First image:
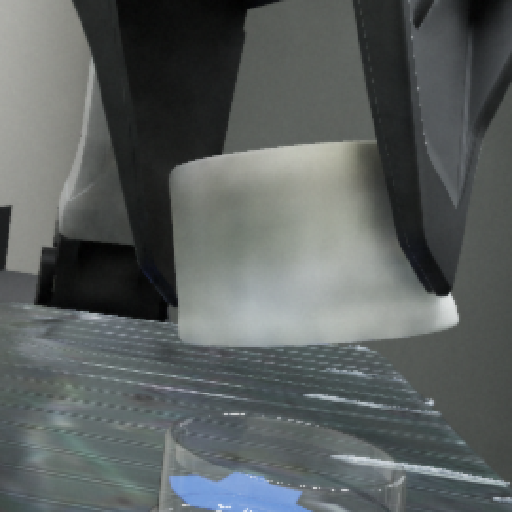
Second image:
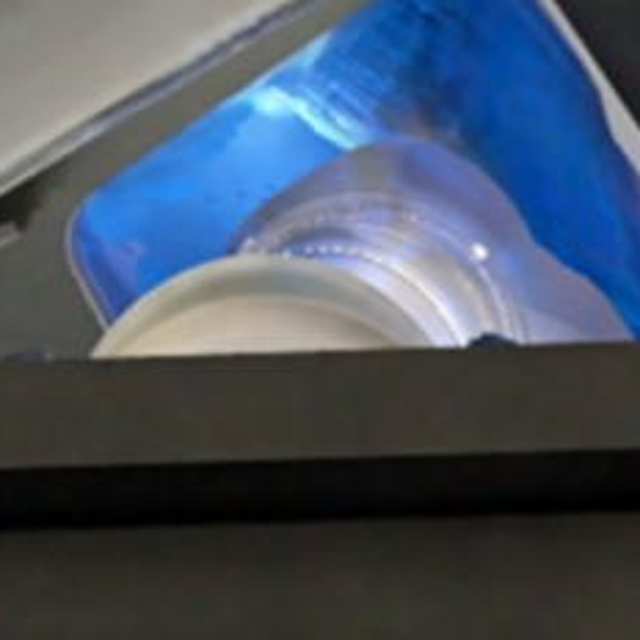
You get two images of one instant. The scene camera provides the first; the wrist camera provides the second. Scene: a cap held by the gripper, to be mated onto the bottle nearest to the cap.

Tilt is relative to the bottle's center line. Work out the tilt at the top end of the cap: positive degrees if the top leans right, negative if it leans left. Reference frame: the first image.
-11°

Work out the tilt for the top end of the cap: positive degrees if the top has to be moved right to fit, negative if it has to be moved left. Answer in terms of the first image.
+11°

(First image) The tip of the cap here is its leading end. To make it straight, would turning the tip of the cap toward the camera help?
No

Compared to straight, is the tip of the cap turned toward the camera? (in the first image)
Yes

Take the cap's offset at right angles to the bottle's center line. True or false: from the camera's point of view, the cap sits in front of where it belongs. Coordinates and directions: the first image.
False

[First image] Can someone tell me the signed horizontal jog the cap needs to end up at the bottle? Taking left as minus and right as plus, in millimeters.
-4.0 mm

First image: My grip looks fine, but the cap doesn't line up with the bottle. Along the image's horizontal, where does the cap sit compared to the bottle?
To the right of it.

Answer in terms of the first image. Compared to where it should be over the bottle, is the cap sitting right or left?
right
